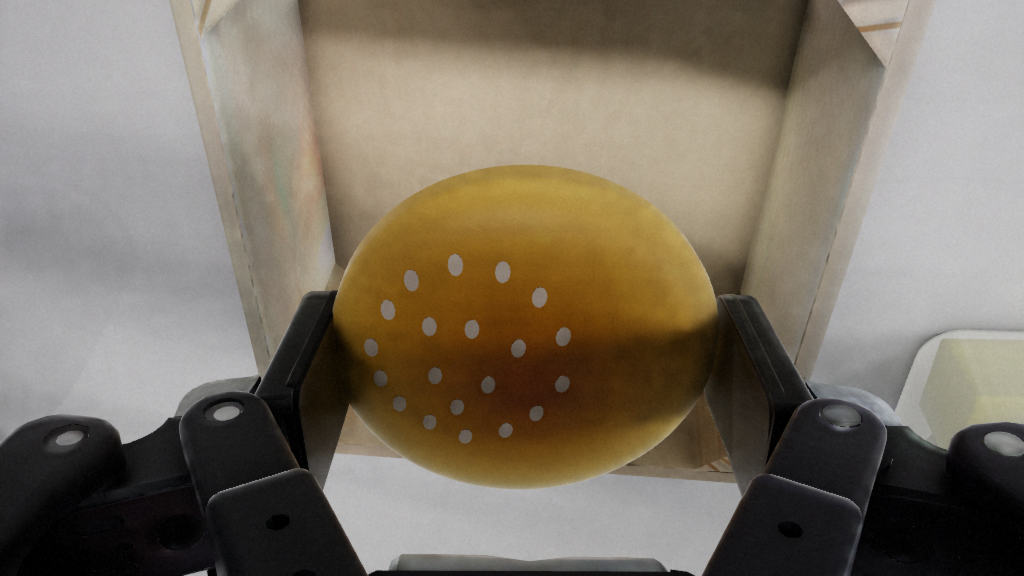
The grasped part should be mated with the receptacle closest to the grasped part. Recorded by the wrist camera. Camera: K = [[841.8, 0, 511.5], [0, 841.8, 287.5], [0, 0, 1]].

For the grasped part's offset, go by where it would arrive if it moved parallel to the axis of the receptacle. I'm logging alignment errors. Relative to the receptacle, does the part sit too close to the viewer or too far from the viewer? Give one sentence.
It sits too close to the viewer.

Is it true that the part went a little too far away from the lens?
No

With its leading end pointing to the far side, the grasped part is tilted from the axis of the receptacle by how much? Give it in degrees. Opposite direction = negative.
4

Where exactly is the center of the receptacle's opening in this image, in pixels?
[527, 267]

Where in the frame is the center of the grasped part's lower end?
[523, 326]

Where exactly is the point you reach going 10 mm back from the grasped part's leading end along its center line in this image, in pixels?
[524, 361]

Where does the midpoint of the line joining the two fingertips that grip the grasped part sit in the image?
[525, 322]

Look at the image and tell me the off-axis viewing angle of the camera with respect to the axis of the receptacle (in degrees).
38°

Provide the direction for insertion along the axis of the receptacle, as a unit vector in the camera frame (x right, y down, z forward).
[0.08, -0.63, 0.77]

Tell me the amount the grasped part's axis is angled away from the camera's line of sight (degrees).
38°

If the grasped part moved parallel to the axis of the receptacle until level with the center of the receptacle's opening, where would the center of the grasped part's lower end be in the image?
[532, 244]

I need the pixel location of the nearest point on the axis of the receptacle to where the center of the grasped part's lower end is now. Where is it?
[518, 350]
